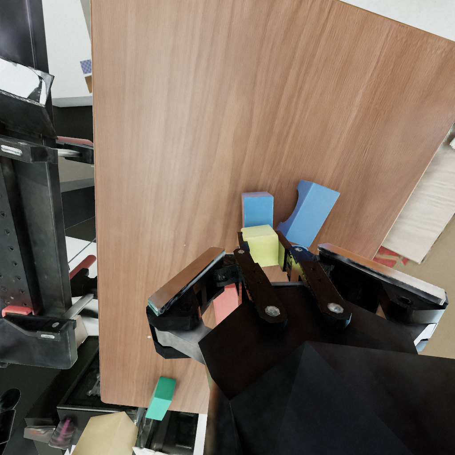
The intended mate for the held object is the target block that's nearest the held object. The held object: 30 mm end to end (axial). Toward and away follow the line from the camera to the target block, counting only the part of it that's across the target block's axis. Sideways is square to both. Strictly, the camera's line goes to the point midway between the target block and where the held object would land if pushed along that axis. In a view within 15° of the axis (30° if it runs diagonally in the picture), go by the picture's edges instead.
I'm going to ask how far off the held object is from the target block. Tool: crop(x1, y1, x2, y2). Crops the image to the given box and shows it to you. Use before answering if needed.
crop(190, 180, 320, 310)
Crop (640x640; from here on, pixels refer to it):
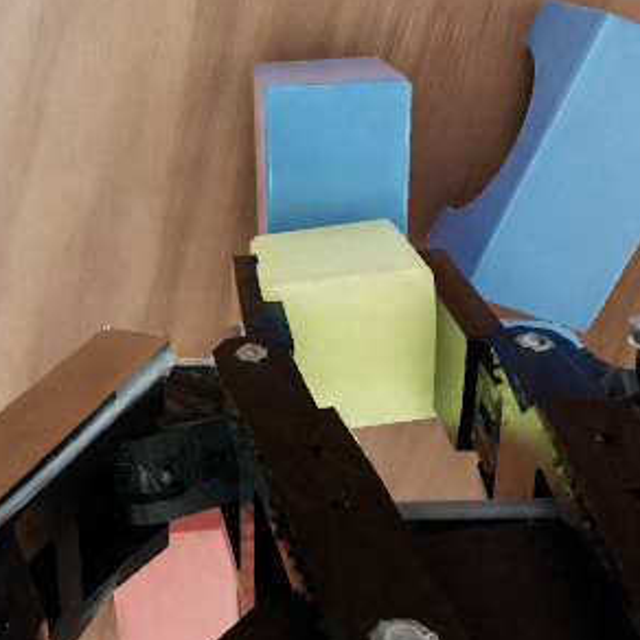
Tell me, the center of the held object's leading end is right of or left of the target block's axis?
Left
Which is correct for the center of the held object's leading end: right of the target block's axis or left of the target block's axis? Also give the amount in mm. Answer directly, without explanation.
6.9 mm left
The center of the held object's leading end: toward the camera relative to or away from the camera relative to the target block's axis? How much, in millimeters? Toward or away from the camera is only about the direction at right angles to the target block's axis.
11.0 mm away
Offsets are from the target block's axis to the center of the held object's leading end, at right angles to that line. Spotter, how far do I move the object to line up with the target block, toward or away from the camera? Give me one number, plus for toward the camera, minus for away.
+11.0 mm
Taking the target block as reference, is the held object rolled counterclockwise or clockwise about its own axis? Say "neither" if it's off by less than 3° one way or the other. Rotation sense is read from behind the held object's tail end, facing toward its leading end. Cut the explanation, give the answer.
Counterclockwise
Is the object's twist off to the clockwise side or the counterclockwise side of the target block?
counterclockwise
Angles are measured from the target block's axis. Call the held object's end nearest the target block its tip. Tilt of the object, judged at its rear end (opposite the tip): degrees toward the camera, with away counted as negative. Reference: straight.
3°
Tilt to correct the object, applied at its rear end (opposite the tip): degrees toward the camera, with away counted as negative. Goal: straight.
-3°
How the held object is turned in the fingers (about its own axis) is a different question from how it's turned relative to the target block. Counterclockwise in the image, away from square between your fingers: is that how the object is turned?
Yes
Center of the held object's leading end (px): [327, 291]
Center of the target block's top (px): [337, 231]
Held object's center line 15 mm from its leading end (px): [341, 320]
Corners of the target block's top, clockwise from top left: [263, 87], [414, 78], [404, 359], [270, 367]
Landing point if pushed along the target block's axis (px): [326, 289]
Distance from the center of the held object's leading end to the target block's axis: 13.0 mm
